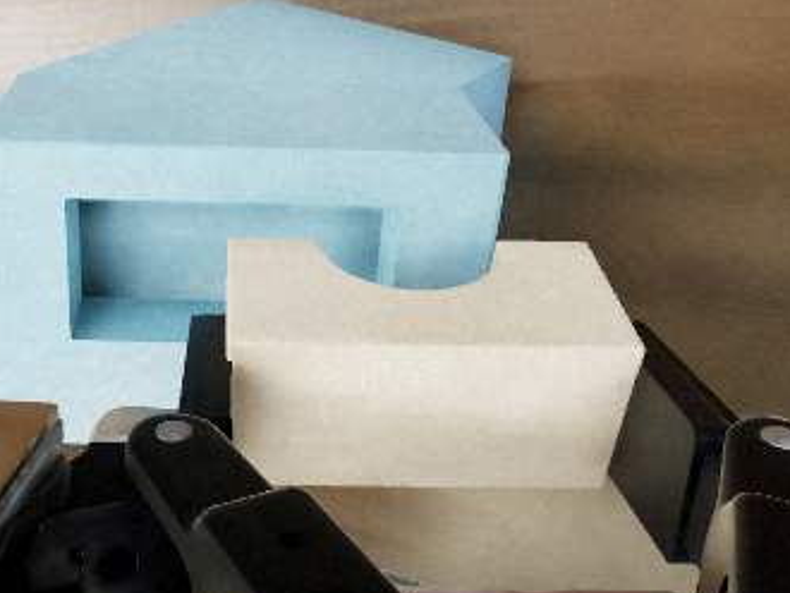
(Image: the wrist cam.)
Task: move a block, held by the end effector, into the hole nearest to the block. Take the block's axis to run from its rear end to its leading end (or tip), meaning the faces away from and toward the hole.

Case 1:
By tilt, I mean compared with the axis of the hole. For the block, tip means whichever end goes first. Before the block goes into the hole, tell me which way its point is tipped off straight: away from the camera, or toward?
Toward

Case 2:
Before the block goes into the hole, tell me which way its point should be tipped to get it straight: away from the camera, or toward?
Away

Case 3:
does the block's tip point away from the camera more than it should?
no

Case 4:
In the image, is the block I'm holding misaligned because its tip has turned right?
Yes

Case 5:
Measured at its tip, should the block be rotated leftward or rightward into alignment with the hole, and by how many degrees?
Leftward, 2°

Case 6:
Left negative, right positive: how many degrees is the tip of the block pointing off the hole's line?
2°

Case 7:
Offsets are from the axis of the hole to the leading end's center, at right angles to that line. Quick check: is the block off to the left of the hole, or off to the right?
It's off to the right.

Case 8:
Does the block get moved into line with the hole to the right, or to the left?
left

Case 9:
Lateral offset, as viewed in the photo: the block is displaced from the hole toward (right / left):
Right
